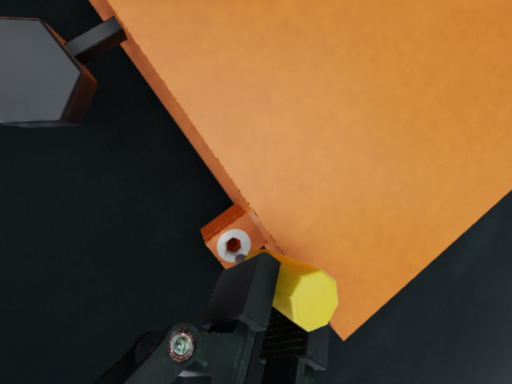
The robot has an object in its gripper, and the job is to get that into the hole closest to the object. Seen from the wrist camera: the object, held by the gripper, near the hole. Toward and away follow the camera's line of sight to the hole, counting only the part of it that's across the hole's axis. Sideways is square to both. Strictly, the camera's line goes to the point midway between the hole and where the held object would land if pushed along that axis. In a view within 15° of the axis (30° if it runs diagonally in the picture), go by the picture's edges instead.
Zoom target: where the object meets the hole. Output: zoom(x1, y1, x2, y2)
zoom(180, 210, 280, 310)
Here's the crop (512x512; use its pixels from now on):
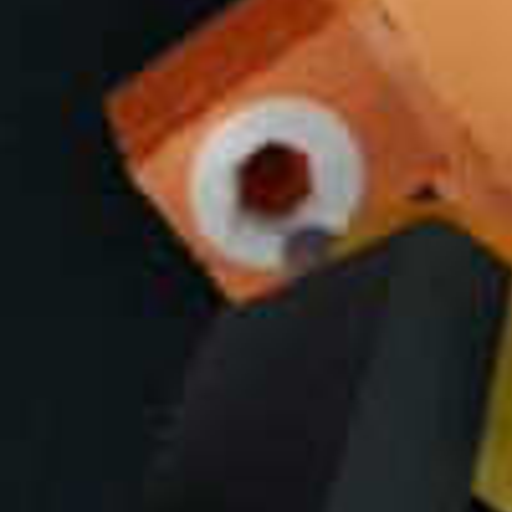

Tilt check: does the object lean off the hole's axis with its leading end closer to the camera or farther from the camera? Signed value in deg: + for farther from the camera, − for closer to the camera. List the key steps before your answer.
Leading end at (294, 245)
30 mm back along its center line: (452, 331)
If it were straight, that would be at (400, 428)
The difference has a component of 44.5 px closer to the camera
At about 13.64 px/mm, that's 44.5 / 13.64 = 3.3 mm
Its tail end leans asin(3.3 / 30) = 6° that way, so its leading end points farther from the camera
Answer: +6

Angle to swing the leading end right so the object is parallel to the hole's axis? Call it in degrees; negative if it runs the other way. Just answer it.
+12

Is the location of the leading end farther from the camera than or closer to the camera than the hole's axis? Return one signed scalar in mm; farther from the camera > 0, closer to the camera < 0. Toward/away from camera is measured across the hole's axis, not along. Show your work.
Leading end at (294, 245), hole at (276, 183)
Gap along the axis ≈ 2.0 mm
Pushed straight in, it lands at (289, 235)
Its miss has a component of 50.6 px farther from the camera
Scale that way ≈ 10.73 px/mm
Offset = 50.6 / 10.73 = 4.7 mm
Answer: +4.7
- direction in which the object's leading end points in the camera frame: [-0.40, 0.04, 0.91]
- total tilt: 13°
